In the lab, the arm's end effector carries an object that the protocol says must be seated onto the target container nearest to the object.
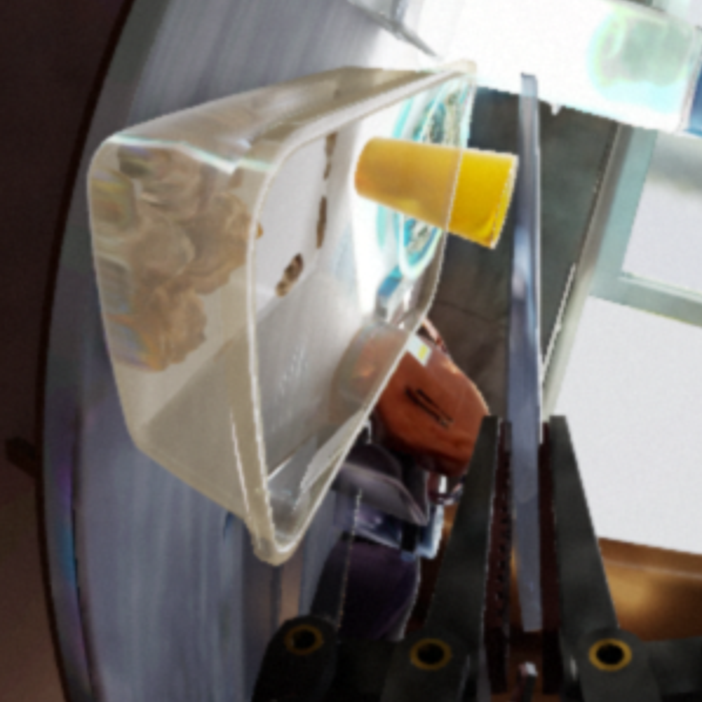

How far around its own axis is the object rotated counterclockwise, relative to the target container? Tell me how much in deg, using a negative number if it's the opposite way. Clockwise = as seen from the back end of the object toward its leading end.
14

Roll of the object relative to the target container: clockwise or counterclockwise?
counterclockwise

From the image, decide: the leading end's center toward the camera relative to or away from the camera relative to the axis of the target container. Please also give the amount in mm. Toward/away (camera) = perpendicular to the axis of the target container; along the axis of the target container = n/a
Can't tell exactly from this view: somewhere between 11.0 mm toward and 8.0 mm away. I'd look again from closer, or from another side.

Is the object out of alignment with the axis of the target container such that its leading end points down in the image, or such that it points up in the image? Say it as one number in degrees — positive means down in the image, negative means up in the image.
16

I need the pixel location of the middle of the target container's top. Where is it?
x=389, y=265

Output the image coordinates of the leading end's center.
x=518, y=330

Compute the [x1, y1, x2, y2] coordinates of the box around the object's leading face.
[504, 102, 523, 624]

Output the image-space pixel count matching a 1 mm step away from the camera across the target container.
0.5

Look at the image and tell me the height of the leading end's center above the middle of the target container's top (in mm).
68.3 mm

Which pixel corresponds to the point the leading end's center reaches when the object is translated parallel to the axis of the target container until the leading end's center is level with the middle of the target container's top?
x=382, y=292

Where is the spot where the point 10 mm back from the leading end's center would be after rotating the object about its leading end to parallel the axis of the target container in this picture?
x=538, y=336

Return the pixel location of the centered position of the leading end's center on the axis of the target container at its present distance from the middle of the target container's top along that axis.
x=525, y=303
